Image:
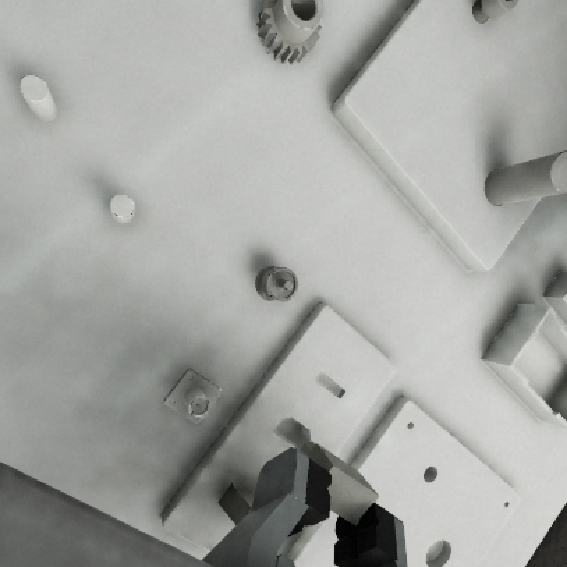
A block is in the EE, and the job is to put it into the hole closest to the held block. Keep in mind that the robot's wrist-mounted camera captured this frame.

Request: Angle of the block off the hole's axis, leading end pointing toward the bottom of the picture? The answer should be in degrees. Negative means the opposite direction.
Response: -4.2
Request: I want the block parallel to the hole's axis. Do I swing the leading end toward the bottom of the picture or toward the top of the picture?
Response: Down
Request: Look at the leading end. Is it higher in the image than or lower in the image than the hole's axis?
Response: Higher
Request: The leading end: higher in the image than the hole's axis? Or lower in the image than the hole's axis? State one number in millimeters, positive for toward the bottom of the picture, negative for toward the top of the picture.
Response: -3.8
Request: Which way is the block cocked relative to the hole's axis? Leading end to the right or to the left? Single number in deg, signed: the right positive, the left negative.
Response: +4.3
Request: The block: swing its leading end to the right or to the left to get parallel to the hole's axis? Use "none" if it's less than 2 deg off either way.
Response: Left
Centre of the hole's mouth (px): (294, 432)
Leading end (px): (317, 457)
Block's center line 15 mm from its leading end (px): (332, 478)
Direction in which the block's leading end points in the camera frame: [-0.31, -0.25, 0.92]
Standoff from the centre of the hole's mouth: 36.8 mm
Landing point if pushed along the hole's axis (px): (284, 425)
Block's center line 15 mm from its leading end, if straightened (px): (335, 474)
